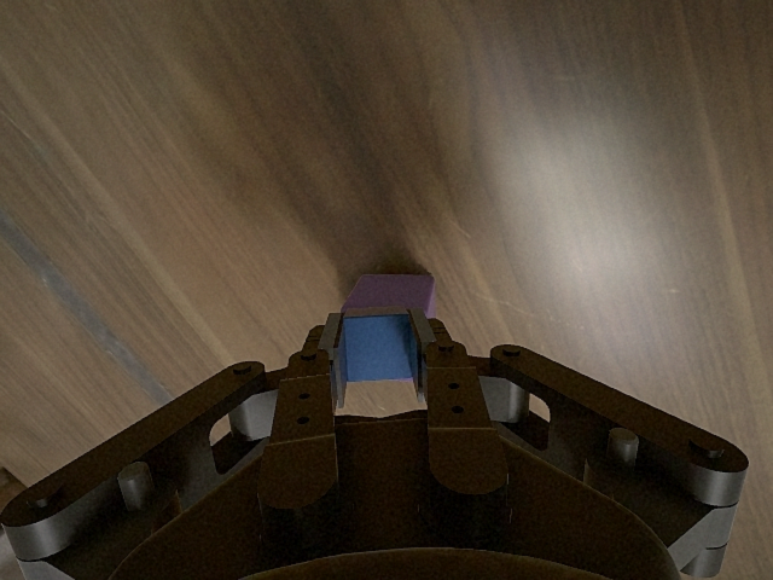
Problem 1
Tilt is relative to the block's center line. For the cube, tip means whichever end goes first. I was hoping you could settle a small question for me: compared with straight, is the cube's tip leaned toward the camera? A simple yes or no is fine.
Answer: No

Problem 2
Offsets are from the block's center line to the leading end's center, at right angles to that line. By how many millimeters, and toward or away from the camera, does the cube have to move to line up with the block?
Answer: 12.3 mm away from the camera.

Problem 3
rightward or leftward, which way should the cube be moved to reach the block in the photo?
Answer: rightward

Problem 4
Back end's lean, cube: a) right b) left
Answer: a
